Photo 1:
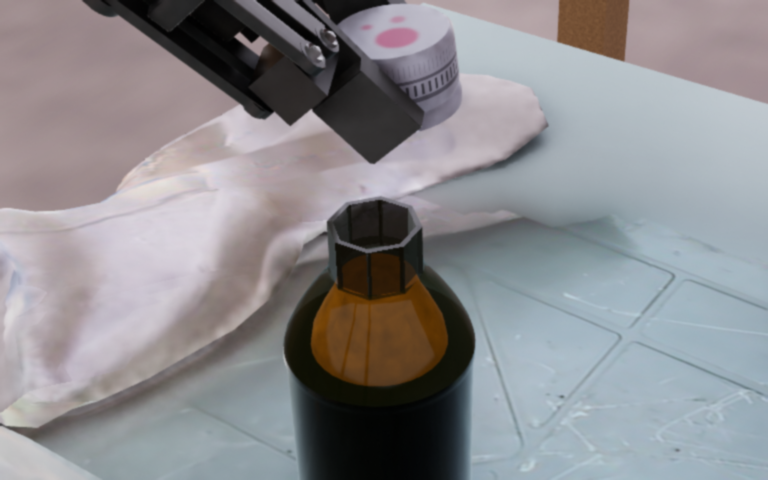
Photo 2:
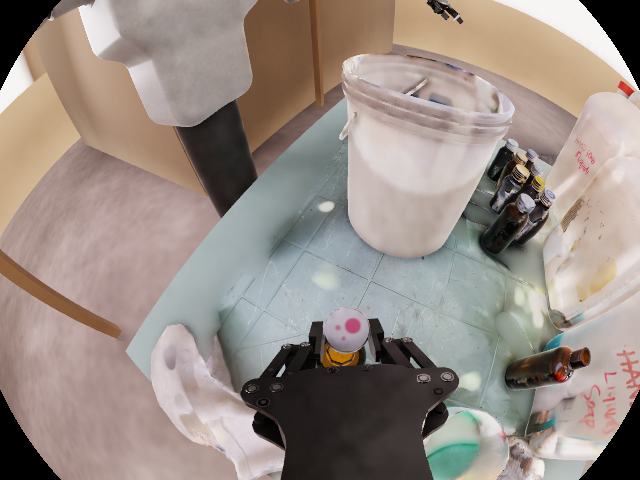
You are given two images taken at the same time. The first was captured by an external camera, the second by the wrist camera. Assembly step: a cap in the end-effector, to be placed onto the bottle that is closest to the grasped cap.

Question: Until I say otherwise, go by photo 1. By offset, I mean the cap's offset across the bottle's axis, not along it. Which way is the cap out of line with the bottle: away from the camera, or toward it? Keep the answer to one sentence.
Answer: It is out of line toward the camera.
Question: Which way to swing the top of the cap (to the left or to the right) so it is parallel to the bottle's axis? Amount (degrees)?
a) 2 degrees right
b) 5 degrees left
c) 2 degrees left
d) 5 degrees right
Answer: d
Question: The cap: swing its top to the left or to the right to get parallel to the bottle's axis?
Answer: right
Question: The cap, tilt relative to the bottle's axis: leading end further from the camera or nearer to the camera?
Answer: nearer
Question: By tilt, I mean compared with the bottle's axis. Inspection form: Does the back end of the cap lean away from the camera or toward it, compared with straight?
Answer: The back end leans 2° away from the camera.
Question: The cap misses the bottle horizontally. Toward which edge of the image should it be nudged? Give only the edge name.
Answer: left
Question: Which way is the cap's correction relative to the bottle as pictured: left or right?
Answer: Left
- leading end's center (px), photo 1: (399, 102)
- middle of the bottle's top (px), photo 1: (373, 224)
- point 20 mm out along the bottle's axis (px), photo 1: (370, 156)
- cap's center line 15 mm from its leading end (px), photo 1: (391, 44)
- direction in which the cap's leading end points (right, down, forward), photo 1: [0.12, 0.81, 0.57]
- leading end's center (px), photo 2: (345, 332)
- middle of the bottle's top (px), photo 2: (341, 350)
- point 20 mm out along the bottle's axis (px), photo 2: (342, 347)
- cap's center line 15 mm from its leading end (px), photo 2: (346, 330)
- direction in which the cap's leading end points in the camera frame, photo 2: [0.07, 0.47, 0.88]
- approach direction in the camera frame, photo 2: [0.05, 0.55, 0.83]
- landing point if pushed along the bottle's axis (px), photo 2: (343, 341)
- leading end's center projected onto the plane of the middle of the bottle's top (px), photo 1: (402, 230)
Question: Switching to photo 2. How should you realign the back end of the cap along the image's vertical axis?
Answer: Tilt it up
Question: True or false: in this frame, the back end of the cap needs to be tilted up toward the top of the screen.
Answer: True
